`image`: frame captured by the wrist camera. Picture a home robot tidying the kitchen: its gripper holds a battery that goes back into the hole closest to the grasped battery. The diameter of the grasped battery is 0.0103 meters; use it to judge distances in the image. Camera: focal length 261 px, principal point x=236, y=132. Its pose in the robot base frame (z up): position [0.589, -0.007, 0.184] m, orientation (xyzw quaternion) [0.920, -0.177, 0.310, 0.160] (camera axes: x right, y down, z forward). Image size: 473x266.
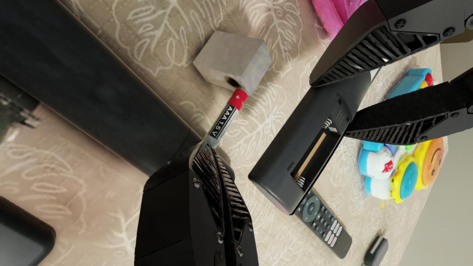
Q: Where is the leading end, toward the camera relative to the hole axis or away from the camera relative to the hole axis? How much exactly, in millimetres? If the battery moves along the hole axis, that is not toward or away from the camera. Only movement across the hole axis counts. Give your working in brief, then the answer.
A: Leading end at x=242, y=91, hole at x=232, y=82
Gap along the axis ≈ 2.9 mm
Pushed straight in, it lands at x=244, y=88
Its miss has a component of 1.9 px toward the camera
Scale that way ≈ 0.53 px/mm
Offset = 1.9 / 0.53 = 3.6 mm
Answer: 3.6 mm toward
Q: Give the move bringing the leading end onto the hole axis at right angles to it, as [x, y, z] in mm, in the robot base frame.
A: [-3.2, 5.0, -8.2]
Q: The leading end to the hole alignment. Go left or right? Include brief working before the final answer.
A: Leading end at x=242, y=91, hole at x=232, y=82
Gap along the axis ≈ 2.9 mm
Pushed straight in, it lands at x=244, y=88
Its miss has a component of 13.6 px right
Scale that way ≈ 1.43 px/mm
Offset = 13.6 / 1.43 = 9.5 mm
Answer: left
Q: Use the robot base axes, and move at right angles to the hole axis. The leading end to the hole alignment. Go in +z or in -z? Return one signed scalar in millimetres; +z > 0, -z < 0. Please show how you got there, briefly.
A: Move right ≈ -9.5 mm, along [0.44, -0.70, 0.56]
Move away from the camera ≈ 3.5 mm, along [0.30, -0.47, -0.83]
z: -9.5 × 0.56 + 3.5 × -0.83 = -8.2 mm
Answer: -8.2
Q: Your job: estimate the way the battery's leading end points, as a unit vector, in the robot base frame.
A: [0.85, 0.53, 0.00]
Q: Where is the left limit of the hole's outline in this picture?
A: x=225, y=77
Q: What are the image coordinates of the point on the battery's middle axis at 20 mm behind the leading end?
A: x=227, y=115
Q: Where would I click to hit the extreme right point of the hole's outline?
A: x=239, y=86
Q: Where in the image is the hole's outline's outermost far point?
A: x=231, y=84
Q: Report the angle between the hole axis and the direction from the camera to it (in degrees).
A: 68
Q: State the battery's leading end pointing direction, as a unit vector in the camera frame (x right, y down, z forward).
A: [0.51, -0.83, 0.22]
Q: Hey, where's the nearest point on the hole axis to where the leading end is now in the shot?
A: x=230, y=85
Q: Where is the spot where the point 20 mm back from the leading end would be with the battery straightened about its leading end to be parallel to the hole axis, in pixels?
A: x=227, y=115
